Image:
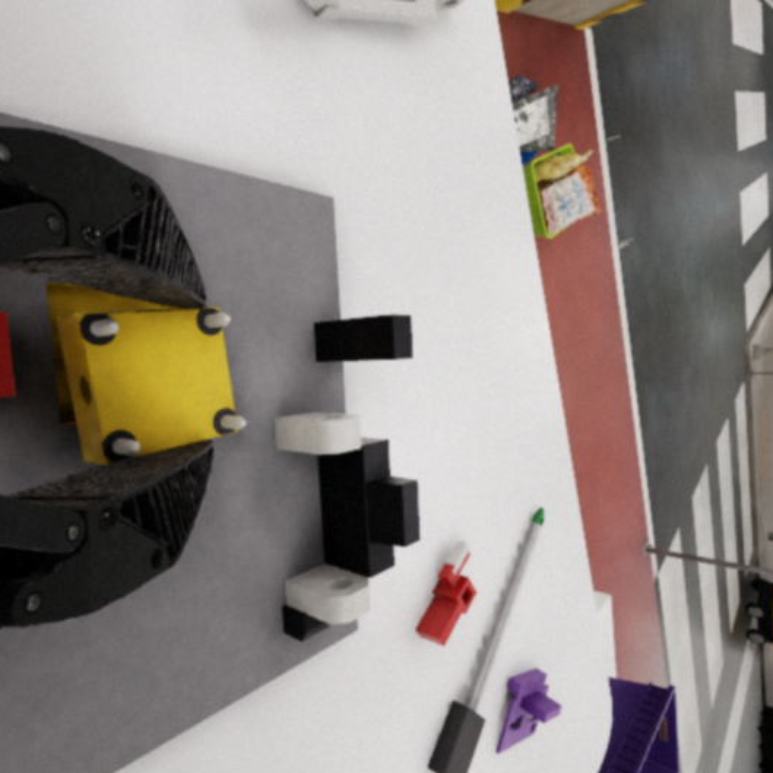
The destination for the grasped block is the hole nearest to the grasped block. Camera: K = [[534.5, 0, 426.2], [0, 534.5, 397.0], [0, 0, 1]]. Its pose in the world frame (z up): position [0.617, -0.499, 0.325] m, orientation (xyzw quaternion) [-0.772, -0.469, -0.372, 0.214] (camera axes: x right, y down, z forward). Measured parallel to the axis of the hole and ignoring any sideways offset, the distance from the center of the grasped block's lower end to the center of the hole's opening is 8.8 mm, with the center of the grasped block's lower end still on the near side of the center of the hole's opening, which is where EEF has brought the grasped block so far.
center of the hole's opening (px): (130, 352)
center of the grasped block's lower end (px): (142, 380)
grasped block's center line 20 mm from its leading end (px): (169, 379)
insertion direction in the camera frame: [-0.77, -0.02, 0.63]
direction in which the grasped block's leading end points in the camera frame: [-0.78, -0.01, 0.62]
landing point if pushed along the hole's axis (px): (131, 380)
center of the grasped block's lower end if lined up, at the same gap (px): (140, 351)
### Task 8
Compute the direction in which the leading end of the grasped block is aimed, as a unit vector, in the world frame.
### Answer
[0.01, -0.01, -1.00]
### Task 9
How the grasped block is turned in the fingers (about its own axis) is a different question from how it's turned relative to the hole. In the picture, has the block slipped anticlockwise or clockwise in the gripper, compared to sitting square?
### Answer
anticlockwise
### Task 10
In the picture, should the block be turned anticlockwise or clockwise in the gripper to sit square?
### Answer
clockwise
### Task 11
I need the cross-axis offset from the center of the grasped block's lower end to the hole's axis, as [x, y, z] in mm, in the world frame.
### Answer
[-9.1, 4.2, 0.0]
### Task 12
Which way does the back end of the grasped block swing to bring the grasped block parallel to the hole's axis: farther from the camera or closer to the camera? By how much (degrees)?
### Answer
1 degree closer
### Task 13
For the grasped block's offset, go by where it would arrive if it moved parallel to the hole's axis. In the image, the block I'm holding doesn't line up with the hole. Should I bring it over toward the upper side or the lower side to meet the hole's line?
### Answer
upper
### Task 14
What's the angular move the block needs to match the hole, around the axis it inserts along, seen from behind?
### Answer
4 degrees clockwise
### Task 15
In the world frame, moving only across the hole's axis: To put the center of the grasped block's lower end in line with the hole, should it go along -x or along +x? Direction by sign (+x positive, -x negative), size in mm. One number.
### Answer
-9.1
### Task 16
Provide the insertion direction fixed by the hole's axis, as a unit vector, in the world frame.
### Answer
[0.00, 0.00, -1.00]
